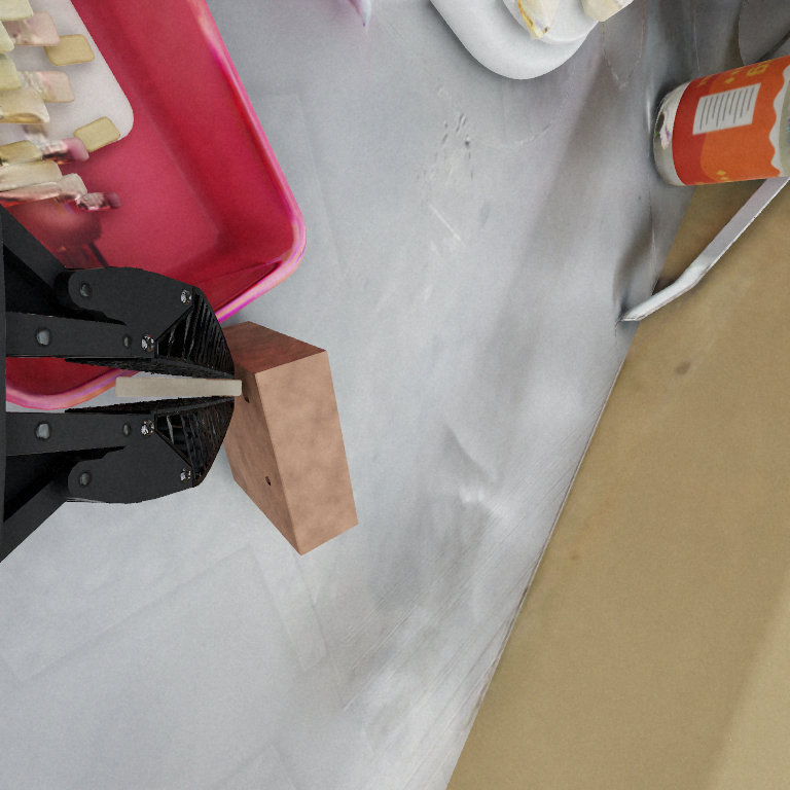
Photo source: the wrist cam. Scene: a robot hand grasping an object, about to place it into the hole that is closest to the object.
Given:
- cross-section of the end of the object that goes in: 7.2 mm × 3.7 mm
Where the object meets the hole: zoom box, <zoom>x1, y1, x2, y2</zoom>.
<zoom>140, 340, 250, 450</zoom>
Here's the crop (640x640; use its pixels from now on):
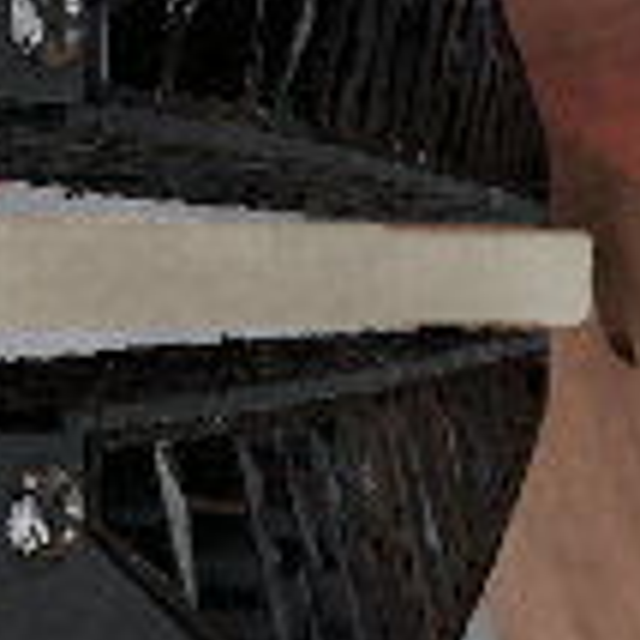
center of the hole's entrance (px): (607, 298)
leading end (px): (586, 277)
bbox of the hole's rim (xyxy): [578, 228, 636, 368]
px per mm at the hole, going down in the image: 13.8
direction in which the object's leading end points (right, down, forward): [0.84, 0.00, 0.55]
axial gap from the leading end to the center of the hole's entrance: 0.8 mm
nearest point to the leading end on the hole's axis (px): (596, 302)
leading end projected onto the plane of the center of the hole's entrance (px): (597, 273)

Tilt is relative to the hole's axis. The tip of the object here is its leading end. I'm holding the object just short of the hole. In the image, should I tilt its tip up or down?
Up

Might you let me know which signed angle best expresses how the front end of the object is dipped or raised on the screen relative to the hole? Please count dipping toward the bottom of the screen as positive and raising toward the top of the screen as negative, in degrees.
+19°

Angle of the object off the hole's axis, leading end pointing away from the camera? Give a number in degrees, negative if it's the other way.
2

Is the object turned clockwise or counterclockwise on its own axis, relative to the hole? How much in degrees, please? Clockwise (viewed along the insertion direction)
Hard to tell from this view: somewhere between 7° clockwise and 21° counterclockwise. A closer look or another angle would help.

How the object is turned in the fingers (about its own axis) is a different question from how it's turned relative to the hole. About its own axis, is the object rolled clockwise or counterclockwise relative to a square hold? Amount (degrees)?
Can't tell exactly from this view: probably between 8° clockwise and 20° counterclockwise. I'd look again from closer, or from another side.

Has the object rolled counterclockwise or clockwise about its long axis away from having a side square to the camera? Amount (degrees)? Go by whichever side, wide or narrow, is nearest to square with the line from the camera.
Hard to tell from this view: probably between 7° clockwise and 22° counterclockwise. I'd look again from closer, or from another side.
